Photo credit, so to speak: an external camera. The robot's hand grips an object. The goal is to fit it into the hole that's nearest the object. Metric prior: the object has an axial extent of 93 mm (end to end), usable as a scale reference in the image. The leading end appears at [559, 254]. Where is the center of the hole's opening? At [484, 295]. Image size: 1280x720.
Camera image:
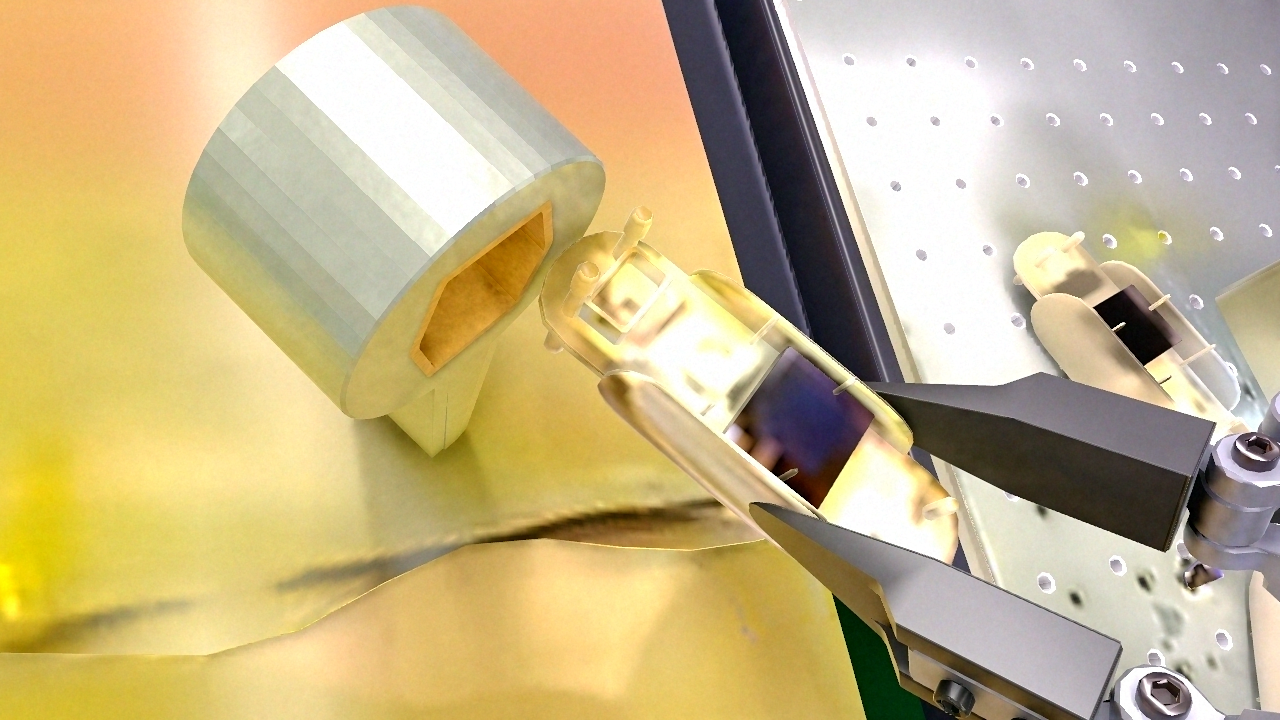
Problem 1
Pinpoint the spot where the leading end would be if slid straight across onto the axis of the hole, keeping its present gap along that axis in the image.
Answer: [489, 299]
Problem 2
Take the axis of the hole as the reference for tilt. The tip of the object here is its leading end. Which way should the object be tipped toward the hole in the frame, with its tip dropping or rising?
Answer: rising
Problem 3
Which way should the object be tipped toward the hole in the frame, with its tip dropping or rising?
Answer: rising
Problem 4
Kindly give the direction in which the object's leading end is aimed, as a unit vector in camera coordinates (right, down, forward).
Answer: [-0.77, -0.63, 0.02]
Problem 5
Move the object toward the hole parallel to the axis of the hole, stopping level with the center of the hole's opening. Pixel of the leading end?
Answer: [555, 251]
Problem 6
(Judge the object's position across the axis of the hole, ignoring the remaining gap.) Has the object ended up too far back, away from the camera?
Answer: Yes
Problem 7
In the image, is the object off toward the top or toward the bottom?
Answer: Top
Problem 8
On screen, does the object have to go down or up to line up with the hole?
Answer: Down
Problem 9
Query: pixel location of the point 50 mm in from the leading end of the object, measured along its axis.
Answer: [765, 423]
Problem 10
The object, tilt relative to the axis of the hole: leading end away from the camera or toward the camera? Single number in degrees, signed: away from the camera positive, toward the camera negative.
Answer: -4
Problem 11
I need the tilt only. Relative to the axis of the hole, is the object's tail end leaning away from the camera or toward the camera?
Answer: Away
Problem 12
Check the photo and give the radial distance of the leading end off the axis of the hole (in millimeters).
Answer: 20.1 mm
